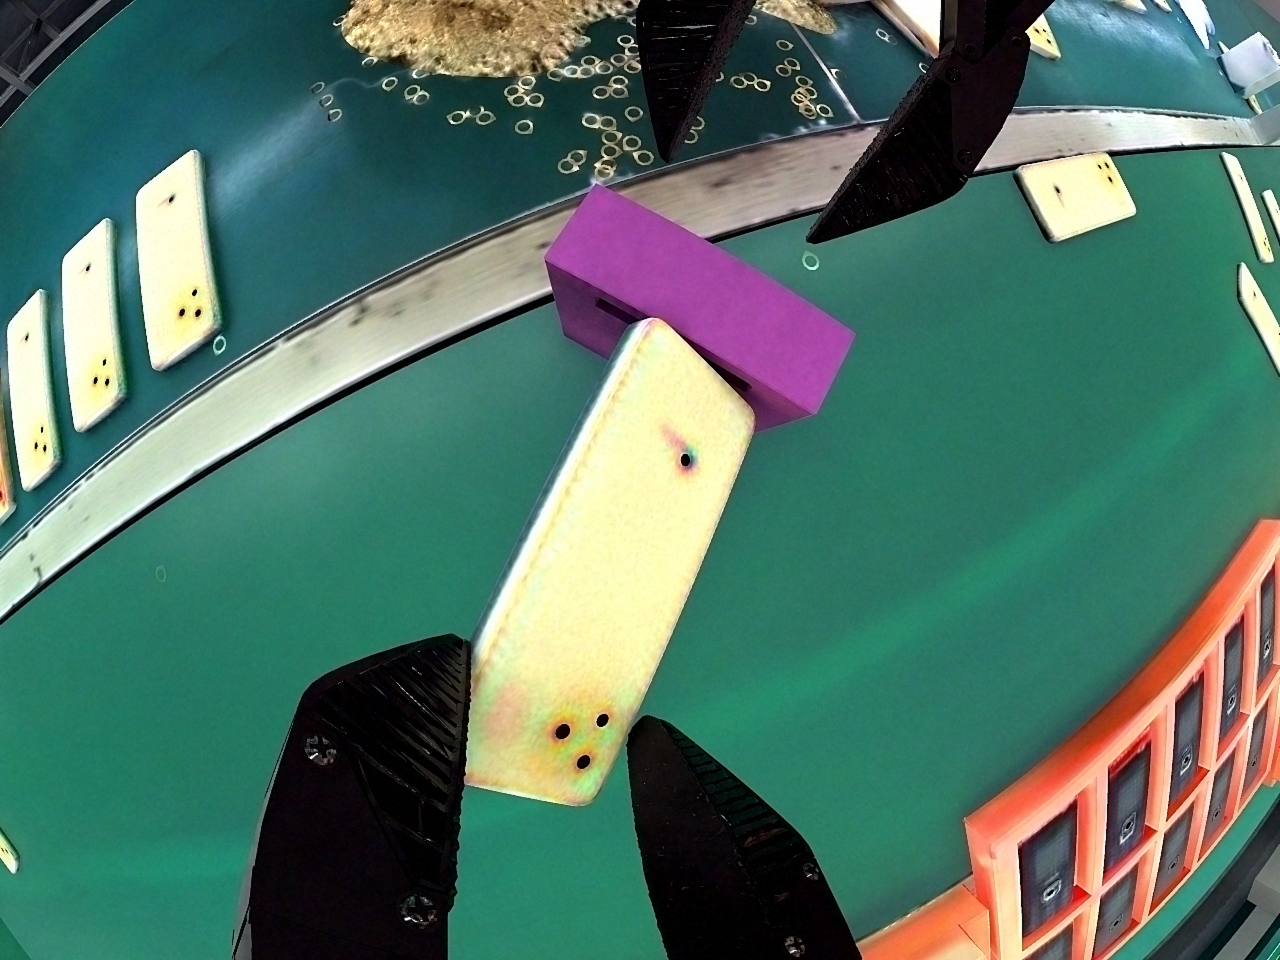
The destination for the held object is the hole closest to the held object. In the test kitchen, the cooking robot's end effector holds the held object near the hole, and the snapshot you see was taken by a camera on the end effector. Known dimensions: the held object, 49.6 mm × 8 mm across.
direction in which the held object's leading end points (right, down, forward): [0.40, -0.87, 0.28]
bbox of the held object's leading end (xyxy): [639, 312, 758, 412]
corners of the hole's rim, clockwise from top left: (594, 295), (753, 386), (745, 392), (595, 305)
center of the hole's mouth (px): (672, 343)
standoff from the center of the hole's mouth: 3 mm
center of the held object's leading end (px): (703, 366)
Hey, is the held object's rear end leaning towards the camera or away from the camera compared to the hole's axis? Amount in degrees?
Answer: towards, 15°
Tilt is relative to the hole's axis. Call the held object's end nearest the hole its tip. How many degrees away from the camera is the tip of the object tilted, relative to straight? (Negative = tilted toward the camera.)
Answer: 15°
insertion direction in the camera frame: [0.49, -0.87, 0.04]
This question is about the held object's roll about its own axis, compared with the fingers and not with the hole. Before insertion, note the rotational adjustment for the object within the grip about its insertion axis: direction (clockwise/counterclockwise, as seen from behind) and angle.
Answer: Counterclockwise, 14°
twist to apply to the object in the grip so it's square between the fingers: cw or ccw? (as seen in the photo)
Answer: ccw
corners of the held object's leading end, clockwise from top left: (639, 317), (659, 312), (758, 411), (738, 412)
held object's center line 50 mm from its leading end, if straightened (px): (613, 523)
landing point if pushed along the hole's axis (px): (707, 359)
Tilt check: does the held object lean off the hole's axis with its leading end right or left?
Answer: left
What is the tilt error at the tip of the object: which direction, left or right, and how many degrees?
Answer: Left, 4°
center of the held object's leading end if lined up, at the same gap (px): (668, 351)
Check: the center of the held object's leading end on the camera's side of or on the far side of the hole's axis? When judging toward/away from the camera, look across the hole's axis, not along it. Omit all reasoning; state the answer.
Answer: camera's side
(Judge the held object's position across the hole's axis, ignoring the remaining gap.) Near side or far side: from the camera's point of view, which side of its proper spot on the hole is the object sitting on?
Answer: Near side
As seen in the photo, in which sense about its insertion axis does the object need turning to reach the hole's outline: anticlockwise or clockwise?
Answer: anticlockwise
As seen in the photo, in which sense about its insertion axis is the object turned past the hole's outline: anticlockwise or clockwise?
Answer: clockwise
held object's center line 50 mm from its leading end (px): (630, 528)
